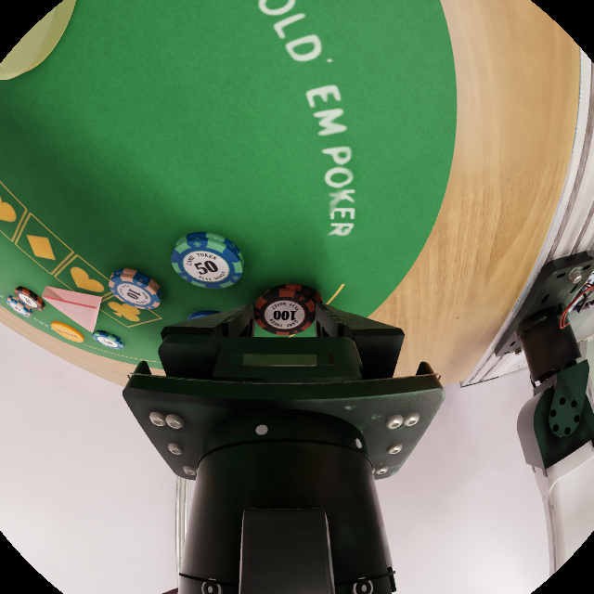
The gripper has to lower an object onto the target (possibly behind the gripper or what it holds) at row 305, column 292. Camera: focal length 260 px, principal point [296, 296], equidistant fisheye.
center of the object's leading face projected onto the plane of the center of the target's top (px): [284, 305]
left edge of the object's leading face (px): [253, 311]
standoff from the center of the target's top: 5 mm
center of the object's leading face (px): [284, 311]

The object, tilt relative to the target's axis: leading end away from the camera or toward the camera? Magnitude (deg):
15 degrees away

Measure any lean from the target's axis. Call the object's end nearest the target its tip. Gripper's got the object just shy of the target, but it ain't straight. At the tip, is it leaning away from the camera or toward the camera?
Away

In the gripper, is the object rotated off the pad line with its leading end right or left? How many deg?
Hard to tell from this view: probably between 40 degrees left and 6 degrees right. I'd look again from closer, or from another side.
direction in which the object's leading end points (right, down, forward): [-0.03, -0.66, 0.75]
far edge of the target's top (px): [291, 320]
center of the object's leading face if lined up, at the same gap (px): [292, 312]
